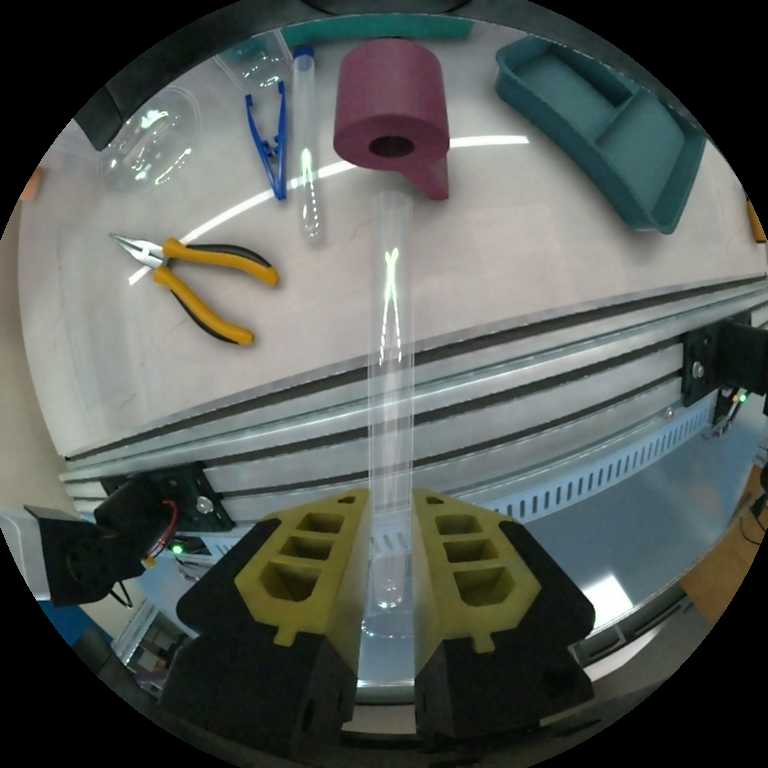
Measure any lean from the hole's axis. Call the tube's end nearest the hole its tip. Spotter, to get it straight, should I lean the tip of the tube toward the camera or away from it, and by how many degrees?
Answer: Toward the camera, 13°
